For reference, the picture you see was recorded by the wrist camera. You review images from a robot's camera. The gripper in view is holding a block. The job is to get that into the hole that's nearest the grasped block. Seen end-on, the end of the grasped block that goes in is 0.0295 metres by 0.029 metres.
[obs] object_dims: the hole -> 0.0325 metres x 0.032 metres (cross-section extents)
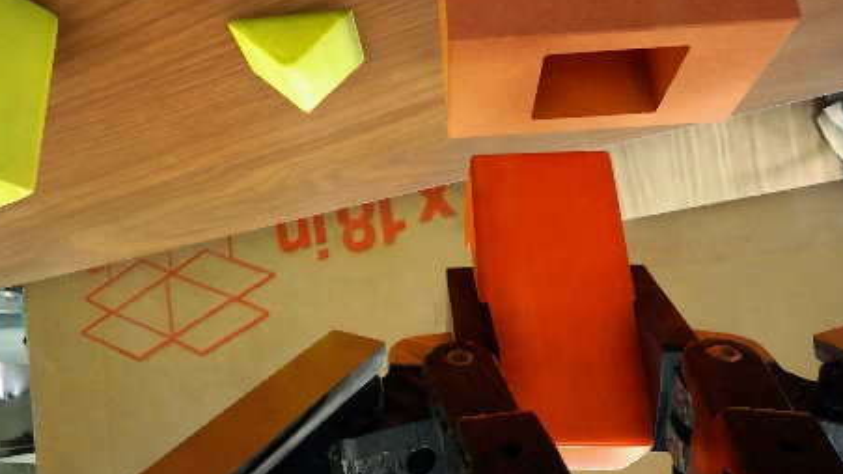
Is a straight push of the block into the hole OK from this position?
No. Tilt the block's back end 6° away from the viewer, pivoting on its leading end. Turn it 2° anticlockwise, as seen from its back end. Shift the block 19.3 mm to the right and 9.1 mm away from the viewer. Then slide it straight in.
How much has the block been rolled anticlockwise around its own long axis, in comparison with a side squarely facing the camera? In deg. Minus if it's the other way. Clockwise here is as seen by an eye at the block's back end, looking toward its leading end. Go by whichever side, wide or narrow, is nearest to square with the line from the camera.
-10
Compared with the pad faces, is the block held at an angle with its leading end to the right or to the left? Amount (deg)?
Left, 1°
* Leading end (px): (531, 182)
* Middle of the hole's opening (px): (604, 85)
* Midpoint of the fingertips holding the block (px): (540, 306)
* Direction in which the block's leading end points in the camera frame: [-0.01, -0.89, 0.46]
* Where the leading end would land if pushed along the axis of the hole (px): (519, 80)
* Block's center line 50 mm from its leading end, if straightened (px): (555, 410)
